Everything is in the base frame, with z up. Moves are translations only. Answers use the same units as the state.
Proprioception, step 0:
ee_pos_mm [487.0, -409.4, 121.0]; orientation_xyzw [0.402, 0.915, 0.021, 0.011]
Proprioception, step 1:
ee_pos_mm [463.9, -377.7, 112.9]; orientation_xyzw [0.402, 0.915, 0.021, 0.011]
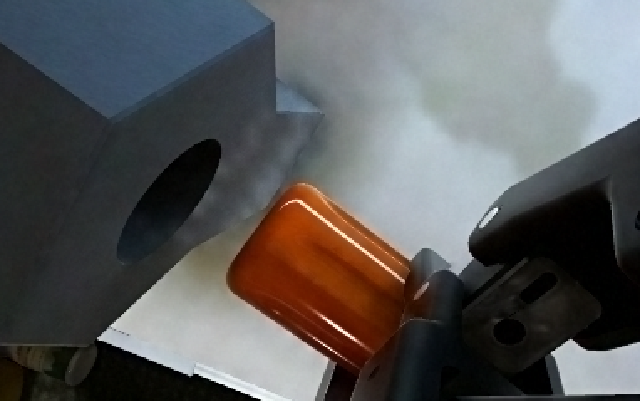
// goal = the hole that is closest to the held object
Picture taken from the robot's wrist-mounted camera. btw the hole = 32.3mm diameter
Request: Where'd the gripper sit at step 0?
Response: [487.0, -409.4, 121.0]

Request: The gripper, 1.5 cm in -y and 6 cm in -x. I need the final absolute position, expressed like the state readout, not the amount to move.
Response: [403.9, -392.7, 112.9]
